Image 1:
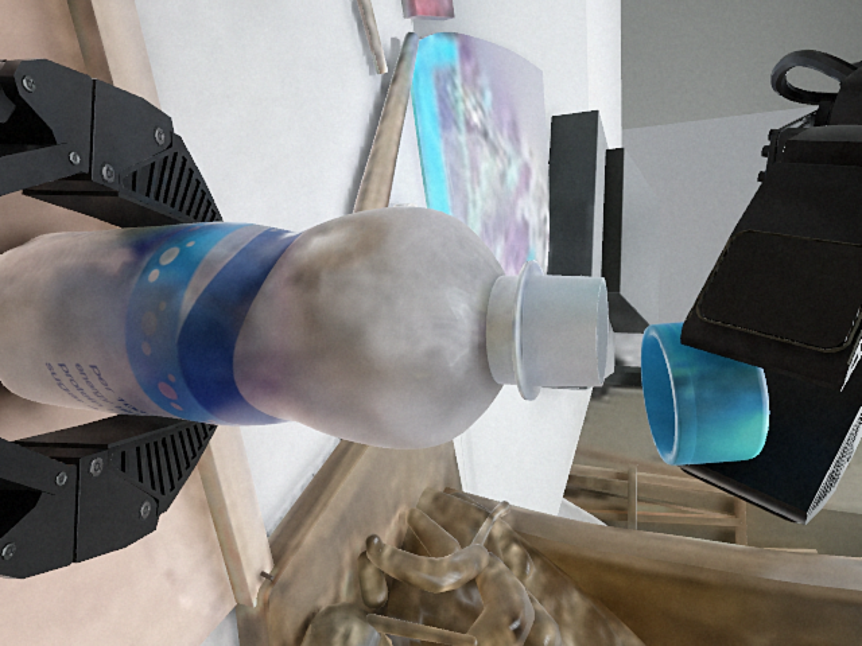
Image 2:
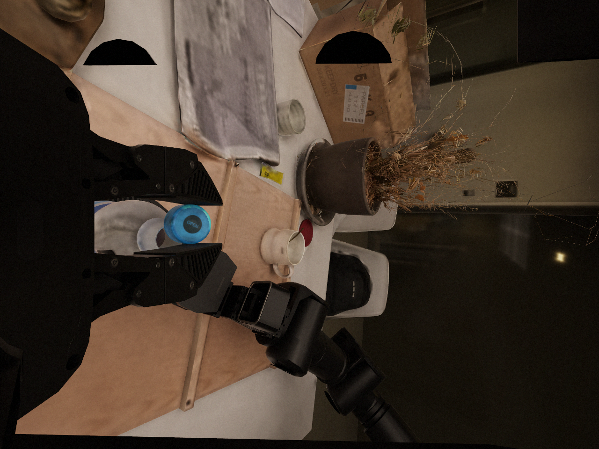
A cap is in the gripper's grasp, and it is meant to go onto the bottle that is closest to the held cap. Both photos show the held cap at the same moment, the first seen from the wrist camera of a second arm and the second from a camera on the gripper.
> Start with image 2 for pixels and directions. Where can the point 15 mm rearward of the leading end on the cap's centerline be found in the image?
(191, 224)
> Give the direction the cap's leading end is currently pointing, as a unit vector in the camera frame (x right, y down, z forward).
[-0.69, -0.02, 0.72]
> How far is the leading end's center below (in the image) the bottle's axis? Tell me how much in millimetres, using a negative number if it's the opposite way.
-13.3
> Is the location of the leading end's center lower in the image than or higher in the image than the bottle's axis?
higher
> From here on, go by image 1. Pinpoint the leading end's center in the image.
(657, 393)
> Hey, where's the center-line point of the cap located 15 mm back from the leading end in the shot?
(729, 388)
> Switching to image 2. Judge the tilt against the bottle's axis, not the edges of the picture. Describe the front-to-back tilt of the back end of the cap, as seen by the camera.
Leaning toward the camera
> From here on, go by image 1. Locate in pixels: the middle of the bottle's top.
(602, 331)
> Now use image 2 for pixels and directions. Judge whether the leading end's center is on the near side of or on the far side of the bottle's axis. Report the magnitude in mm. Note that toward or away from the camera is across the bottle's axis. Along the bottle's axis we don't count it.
far side, 3.5 mm
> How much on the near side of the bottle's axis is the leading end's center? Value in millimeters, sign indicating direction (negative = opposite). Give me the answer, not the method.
-3.5
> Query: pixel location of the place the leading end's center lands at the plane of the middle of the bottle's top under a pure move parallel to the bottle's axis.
(175, 223)
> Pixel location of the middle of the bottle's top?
(169, 239)
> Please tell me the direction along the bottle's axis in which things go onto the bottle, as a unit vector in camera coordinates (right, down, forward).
[-0.86, -0.04, 0.51]
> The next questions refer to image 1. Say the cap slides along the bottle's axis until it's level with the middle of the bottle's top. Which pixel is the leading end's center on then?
(602, 389)
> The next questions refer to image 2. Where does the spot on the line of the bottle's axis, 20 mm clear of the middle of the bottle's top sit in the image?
(185, 240)
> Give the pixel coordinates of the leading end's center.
(184, 223)
